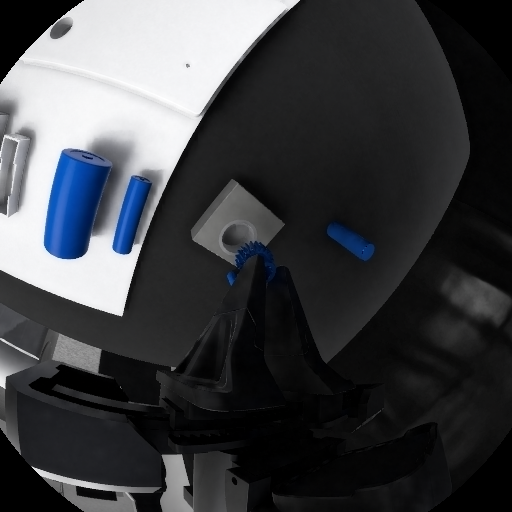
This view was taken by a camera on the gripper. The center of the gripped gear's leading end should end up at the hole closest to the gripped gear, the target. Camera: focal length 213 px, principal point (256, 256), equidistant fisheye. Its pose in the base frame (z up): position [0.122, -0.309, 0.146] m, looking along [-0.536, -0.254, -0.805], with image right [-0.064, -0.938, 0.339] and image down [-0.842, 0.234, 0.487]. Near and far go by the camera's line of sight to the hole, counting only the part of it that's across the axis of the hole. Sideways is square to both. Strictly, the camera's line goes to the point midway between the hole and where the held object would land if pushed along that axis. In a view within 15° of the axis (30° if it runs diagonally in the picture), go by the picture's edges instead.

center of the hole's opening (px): (238, 238)
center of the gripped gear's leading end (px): (251, 256)
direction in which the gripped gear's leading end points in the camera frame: [-0.37, -0.46, 0.81]
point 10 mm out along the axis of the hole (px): (242, 244)
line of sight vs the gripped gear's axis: 36°
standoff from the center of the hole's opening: 19.4 mm
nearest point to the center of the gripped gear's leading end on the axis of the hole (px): (246, 251)
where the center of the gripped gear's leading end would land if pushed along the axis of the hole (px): (242, 243)

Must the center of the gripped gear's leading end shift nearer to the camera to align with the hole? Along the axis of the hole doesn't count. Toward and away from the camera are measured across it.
yes

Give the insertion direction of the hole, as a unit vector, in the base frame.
[0.00, 0.00, -1.00]

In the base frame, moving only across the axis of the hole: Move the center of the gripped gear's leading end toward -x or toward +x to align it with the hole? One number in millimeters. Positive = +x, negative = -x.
4.5

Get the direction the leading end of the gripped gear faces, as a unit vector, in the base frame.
[-0.02, 0.03, -1.00]

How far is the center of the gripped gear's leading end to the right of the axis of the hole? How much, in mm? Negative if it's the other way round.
0.7

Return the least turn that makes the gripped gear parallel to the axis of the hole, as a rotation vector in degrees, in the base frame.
[-2, -1, 0]

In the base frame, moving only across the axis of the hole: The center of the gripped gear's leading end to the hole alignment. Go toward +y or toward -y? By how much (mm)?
2.7 mm +y
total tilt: 2°
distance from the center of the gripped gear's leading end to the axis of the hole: 5.2 mm
